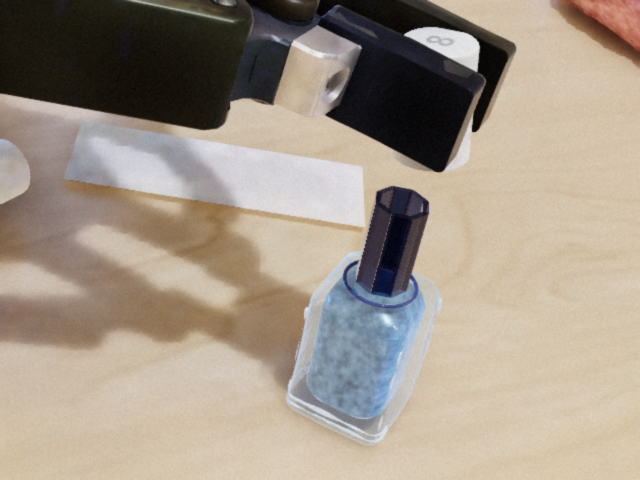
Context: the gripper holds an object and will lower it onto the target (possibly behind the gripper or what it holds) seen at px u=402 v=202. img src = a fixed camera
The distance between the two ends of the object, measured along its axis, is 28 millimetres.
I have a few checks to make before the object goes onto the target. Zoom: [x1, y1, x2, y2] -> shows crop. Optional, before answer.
[290, 20, 570, 300]
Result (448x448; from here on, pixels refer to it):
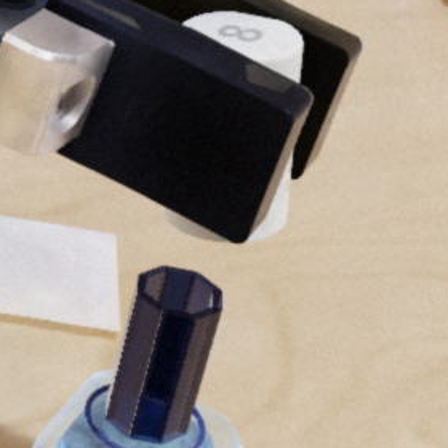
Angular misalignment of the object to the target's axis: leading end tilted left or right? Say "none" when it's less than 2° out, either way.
Right
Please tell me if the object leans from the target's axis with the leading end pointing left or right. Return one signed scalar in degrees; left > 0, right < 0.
-9
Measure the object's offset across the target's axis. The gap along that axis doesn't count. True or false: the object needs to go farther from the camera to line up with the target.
True
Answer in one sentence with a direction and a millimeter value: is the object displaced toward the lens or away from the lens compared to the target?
It is displaced 1.2 mm toward the lens.
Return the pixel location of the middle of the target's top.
(180, 291)
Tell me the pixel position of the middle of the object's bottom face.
(223, 214)
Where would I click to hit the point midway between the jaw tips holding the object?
(306, 133)
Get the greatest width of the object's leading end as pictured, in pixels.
125
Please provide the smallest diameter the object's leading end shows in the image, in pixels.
57
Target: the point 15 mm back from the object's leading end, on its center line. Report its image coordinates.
(232, 118)
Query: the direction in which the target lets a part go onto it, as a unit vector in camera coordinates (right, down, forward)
[-0.18, 0.79, 0.58]
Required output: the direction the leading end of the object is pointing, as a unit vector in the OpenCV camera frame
[-0.04, 0.85, 0.52]
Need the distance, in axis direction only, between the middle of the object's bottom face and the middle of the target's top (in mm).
15.3
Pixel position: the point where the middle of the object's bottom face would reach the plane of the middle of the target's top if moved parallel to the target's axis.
(199, 301)
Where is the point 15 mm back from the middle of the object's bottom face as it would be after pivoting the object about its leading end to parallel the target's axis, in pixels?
(248, 123)
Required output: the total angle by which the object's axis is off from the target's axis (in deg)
10
